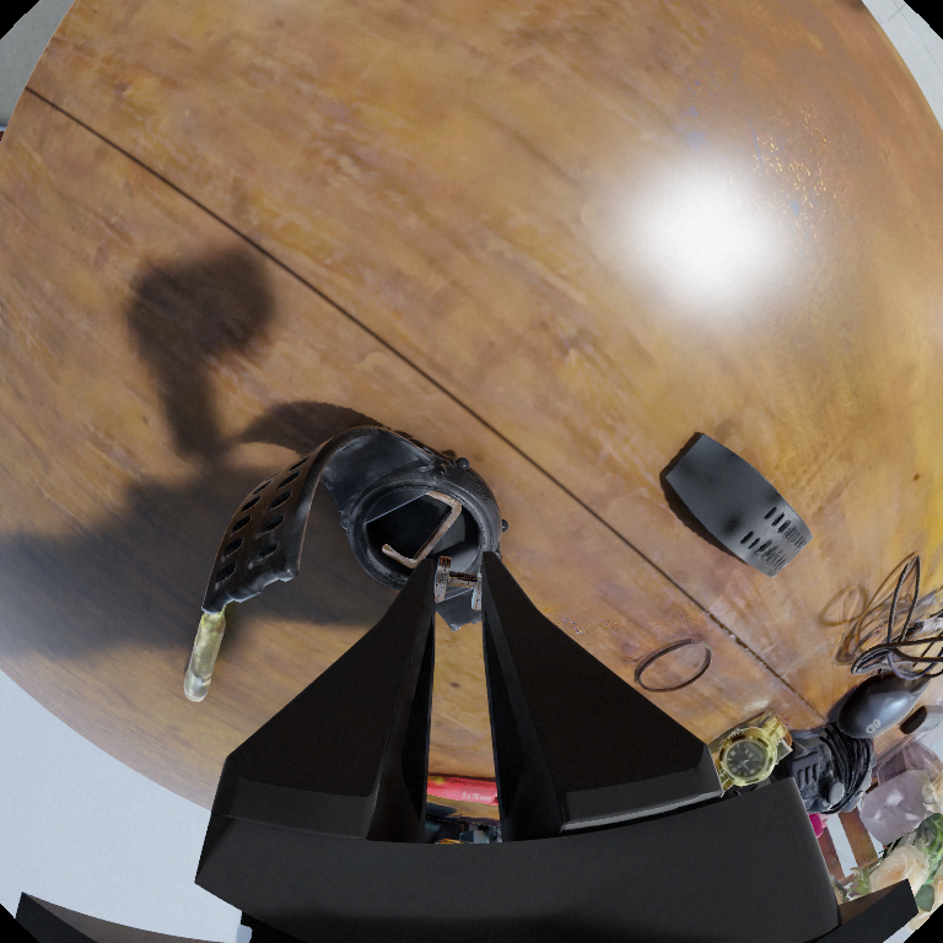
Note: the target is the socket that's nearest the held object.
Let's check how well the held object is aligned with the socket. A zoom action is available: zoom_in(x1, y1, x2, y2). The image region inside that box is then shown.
zoom_in(250, 390, 620, 760)
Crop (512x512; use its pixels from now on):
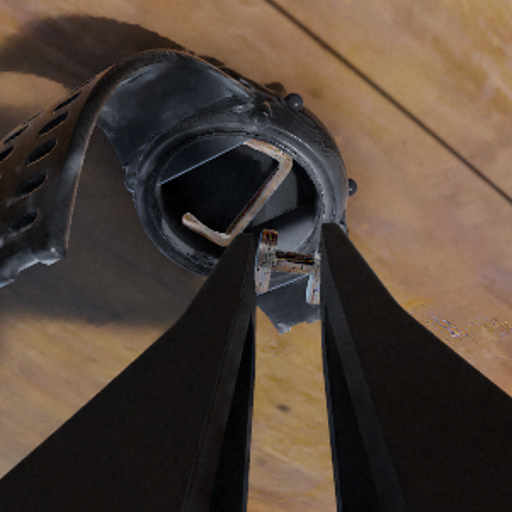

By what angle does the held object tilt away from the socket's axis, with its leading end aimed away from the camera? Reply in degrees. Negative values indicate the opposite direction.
+7

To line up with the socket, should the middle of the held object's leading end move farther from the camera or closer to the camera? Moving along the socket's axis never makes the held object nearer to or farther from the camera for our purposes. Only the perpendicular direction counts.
farther

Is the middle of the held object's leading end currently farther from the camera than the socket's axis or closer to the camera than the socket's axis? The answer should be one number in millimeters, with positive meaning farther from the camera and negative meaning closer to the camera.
-1.6

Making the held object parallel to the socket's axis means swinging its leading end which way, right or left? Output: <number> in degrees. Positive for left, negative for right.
-1

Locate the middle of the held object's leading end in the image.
[291, 262]

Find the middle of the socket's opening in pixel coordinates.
[235, 208]

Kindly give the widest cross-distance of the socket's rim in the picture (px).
167 px

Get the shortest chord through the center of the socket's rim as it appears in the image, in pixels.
132 px

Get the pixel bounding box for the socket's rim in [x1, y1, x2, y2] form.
[154, 136, 319, 270]

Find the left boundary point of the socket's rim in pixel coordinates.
[153, 199]

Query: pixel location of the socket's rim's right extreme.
[319, 217]

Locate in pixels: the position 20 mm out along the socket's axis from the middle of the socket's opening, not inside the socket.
[225, 272]

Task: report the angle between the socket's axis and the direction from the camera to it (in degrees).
38 degrees

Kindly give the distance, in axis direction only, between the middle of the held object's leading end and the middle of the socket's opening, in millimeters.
17.1 mm

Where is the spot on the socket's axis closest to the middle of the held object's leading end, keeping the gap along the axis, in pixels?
[226, 261]

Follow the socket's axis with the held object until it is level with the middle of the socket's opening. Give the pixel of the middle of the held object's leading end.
[294, 209]
